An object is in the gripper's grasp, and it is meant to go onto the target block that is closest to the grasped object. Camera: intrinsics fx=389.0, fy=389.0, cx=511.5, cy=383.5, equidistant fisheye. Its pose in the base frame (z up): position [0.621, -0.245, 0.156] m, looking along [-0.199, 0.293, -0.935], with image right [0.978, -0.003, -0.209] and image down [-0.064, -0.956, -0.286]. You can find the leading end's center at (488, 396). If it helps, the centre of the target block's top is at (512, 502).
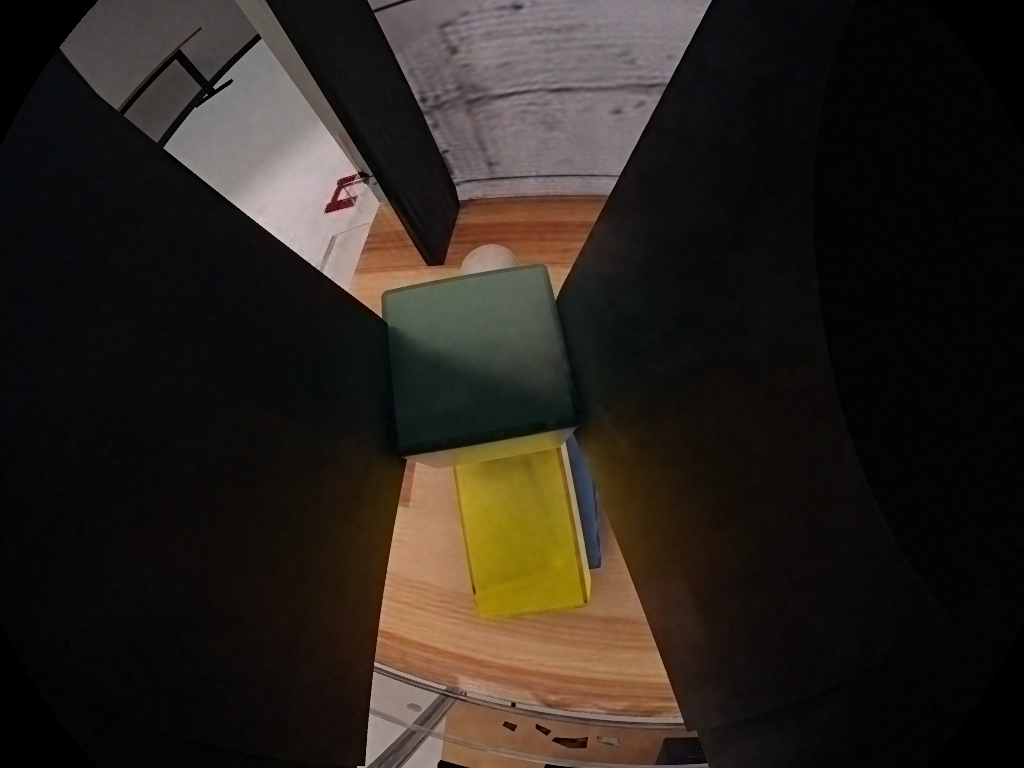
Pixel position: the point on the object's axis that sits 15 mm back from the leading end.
(482, 377)
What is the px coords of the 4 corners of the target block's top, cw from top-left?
(443, 402), (547, 378), (590, 608), (476, 621)
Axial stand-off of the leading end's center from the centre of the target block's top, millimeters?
Hard to tell from nearly end-on: roughly 13 to 24 mm. A look from the side would help.
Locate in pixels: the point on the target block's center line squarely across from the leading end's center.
(498, 503)
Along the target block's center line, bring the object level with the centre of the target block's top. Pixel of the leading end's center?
(502, 410)
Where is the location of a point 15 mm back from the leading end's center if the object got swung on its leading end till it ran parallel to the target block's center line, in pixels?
(467, 376)
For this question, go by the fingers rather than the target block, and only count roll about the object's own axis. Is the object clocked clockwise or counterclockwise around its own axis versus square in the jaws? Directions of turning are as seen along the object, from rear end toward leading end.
Counterclockwise
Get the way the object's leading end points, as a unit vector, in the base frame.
[-0.20, 0.03, -0.98]
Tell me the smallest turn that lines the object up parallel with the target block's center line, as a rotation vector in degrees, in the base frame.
[-2, -11, 0]
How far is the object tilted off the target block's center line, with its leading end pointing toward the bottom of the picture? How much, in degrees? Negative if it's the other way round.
-1
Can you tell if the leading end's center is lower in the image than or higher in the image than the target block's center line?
Higher
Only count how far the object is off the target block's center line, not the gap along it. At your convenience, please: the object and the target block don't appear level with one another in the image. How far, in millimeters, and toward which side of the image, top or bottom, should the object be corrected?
Toward the bottom, 24 mm
